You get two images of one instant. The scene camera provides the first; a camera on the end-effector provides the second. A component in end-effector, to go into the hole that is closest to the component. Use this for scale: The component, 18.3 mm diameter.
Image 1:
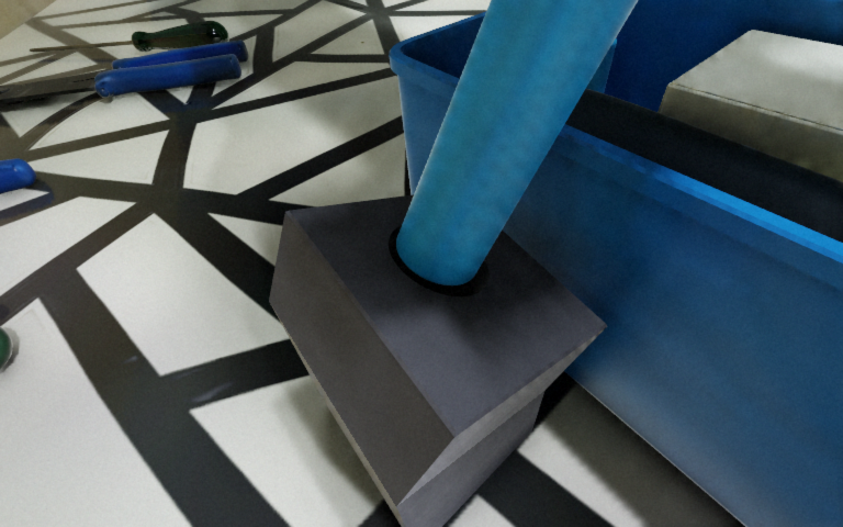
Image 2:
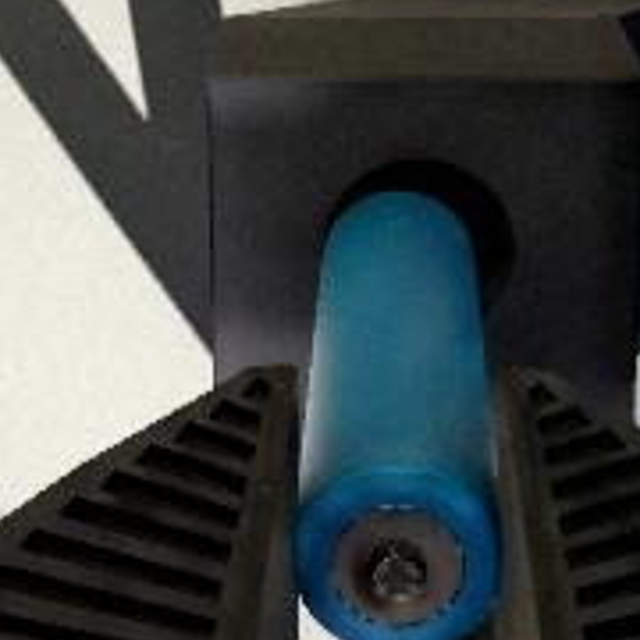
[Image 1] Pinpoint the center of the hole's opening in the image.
(440,256)

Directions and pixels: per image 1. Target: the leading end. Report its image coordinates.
(436,256)

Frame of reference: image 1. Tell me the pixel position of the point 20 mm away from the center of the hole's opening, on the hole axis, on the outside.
(479,179)

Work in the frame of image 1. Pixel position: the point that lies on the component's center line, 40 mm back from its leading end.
(528,66)

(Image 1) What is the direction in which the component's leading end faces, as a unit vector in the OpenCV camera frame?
[-0.34, 0.72, 0.61]

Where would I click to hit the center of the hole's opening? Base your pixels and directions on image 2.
(418,251)

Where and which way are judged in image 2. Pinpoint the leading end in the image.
(398,259)

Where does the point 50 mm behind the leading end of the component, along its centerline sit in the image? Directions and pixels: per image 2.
(397,468)

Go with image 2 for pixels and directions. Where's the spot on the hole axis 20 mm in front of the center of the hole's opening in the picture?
(423,320)

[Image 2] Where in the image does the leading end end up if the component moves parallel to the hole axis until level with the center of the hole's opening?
(398,255)

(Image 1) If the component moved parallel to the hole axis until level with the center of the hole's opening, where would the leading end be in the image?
(433,260)

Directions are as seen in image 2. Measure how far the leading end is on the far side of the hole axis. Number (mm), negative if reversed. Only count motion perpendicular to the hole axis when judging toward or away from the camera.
+0.4

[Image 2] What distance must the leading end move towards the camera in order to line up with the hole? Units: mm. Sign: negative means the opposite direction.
+0.4

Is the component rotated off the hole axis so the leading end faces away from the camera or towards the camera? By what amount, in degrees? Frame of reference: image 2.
0°

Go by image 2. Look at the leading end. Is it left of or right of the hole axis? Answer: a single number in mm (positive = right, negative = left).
-2.5

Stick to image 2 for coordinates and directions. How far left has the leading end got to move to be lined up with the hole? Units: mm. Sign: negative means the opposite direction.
-2.5
